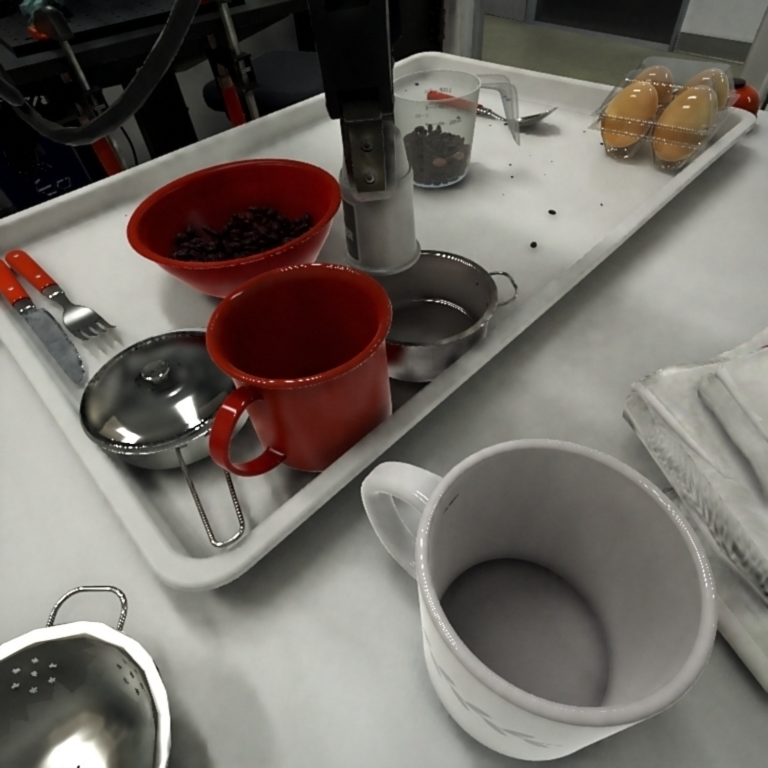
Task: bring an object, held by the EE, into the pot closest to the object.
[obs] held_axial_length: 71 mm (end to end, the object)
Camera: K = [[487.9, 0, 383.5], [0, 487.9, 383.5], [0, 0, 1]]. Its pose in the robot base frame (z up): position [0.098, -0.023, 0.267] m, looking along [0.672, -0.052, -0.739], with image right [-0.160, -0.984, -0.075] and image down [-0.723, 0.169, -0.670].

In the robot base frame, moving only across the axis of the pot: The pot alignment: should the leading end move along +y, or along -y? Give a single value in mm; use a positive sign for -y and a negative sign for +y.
+20.4
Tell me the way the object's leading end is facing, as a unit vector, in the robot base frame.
[0.01, 0.01, -1.00]
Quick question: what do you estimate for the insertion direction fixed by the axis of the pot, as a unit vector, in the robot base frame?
[0.00, 0.00, -1.00]
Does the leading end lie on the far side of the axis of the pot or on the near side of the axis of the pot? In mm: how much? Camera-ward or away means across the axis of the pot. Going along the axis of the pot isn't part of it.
far side, 3.8 mm
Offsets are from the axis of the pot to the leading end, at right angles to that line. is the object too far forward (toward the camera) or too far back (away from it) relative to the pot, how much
too far back, 3.8 mm
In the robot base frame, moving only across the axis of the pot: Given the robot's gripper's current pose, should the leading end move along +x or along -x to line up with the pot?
-x
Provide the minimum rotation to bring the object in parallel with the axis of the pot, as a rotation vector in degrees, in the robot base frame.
[0, 1, 0]
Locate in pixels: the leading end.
(382,253)
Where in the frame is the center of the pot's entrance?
(418,293)
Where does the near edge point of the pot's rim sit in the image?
(423,341)
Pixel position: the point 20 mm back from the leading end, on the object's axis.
(379,223)
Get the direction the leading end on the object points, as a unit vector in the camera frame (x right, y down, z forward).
[0.07, 0.66, 0.75]
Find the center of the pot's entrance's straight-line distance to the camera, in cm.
31.7 cm
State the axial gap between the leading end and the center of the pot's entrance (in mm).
28.3 mm
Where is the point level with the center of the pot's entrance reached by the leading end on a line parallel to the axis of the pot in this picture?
(385,291)
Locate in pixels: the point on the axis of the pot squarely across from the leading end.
(417,254)
